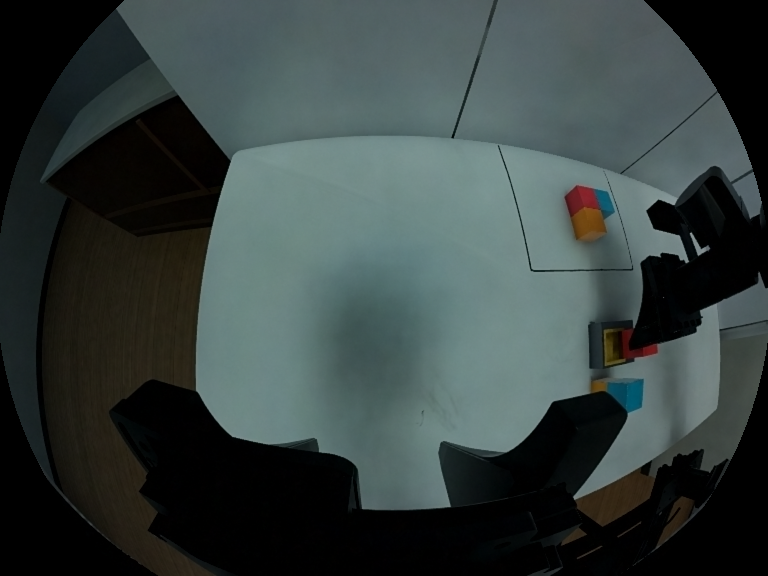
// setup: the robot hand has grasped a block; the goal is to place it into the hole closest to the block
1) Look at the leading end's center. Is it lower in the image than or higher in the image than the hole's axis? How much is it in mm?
2.0 mm higher

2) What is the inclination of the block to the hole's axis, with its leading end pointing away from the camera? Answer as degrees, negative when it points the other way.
1.1

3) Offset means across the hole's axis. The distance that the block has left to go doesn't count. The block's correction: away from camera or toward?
Toward the camera.

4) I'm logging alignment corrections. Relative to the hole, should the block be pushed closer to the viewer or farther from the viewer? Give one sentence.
It should be pushed closer to the viewer.
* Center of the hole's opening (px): [615, 346]
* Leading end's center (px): [630, 343]
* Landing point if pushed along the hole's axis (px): [623, 344]
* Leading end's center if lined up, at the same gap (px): [622, 345]
